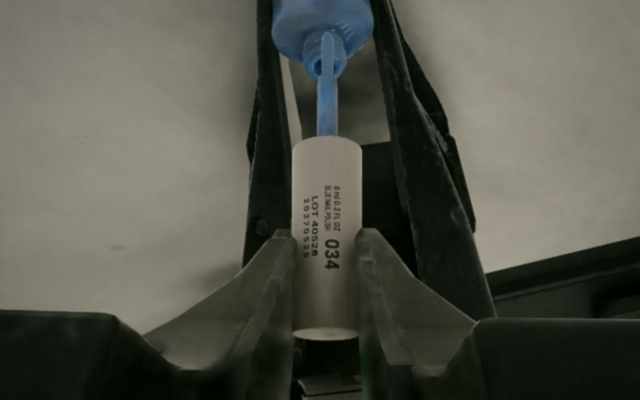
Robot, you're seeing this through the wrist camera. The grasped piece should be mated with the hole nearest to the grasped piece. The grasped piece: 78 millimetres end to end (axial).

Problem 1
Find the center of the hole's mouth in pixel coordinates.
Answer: [325, 68]

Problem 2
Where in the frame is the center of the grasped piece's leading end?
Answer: [327, 33]

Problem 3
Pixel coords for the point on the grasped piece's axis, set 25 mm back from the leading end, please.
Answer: [327, 117]

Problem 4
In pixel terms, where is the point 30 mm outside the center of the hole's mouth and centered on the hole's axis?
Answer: [330, 138]

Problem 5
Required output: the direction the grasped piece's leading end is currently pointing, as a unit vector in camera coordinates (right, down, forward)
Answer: [0.01, -0.93, 0.38]

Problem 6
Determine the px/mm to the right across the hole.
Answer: 3.4

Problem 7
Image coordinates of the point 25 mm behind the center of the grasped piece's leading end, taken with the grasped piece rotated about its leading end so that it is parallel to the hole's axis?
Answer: [333, 94]

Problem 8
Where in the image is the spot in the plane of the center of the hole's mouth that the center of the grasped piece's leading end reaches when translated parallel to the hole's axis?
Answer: [325, 13]

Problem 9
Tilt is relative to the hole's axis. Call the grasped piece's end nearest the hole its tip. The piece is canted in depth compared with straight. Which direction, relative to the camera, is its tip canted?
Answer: Toward the camera

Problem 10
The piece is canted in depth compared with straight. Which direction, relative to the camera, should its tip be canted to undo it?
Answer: Away from the camera

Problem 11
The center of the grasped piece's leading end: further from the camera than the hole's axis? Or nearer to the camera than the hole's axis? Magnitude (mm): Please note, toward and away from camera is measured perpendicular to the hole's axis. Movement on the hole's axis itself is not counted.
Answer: 17.8 mm nearer

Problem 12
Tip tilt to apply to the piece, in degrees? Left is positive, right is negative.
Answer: +4°
